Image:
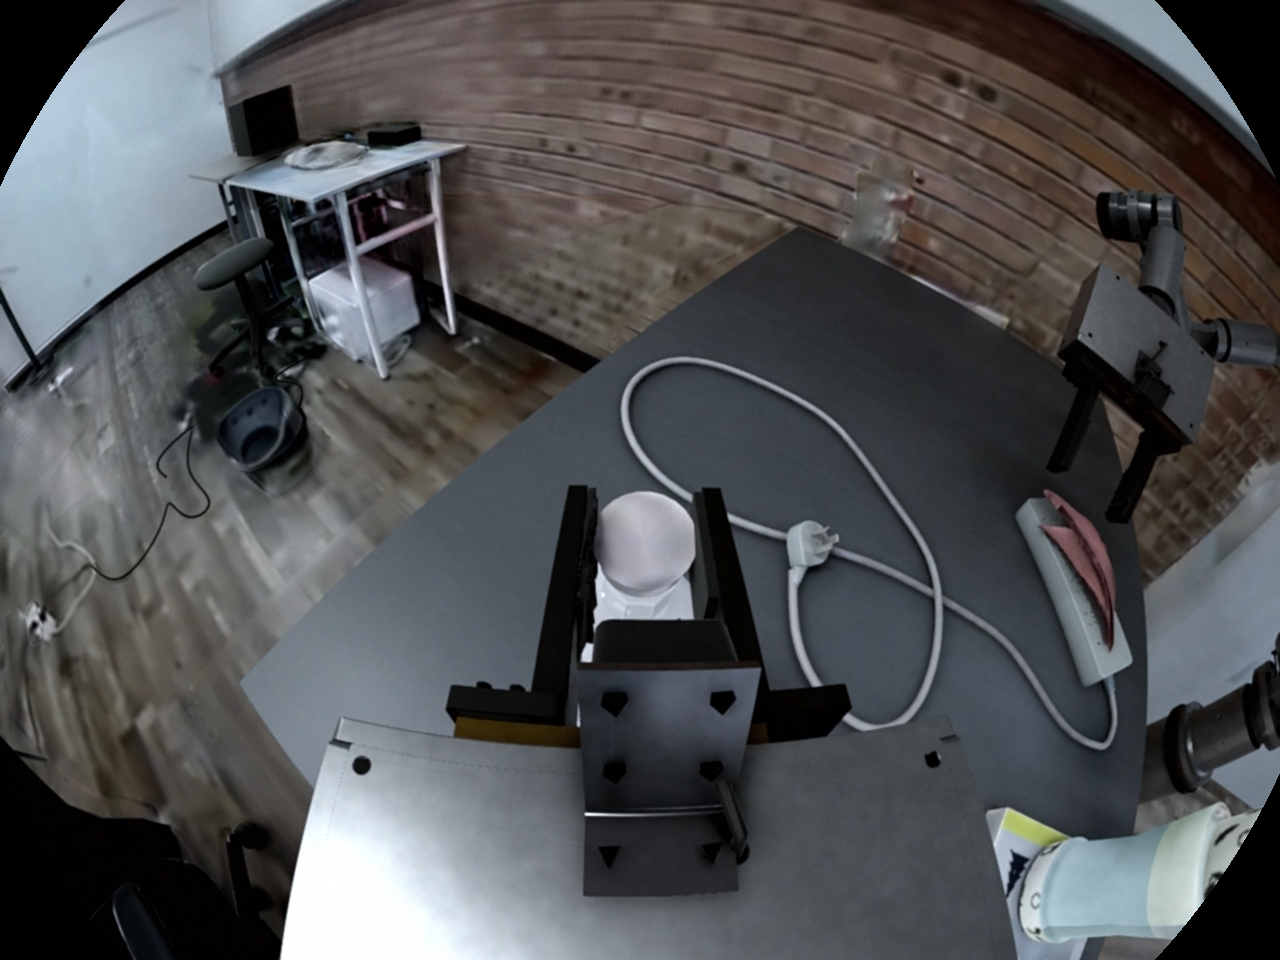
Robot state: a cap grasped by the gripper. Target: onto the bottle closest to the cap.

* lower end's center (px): [642, 555]
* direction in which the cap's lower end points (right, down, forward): [-0.04, 0.47, 0.88]
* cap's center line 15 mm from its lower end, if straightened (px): [647, 532]
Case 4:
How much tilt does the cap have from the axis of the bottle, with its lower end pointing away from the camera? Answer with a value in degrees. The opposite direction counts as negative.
11
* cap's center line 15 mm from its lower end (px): [644, 540]
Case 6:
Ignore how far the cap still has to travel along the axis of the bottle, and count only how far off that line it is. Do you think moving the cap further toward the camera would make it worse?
No
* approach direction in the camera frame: [-0.09, 0.63, 0.77]
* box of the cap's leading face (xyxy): [598, 515, 686, 597]
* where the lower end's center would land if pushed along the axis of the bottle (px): [641, 561]
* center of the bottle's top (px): [640, 574]
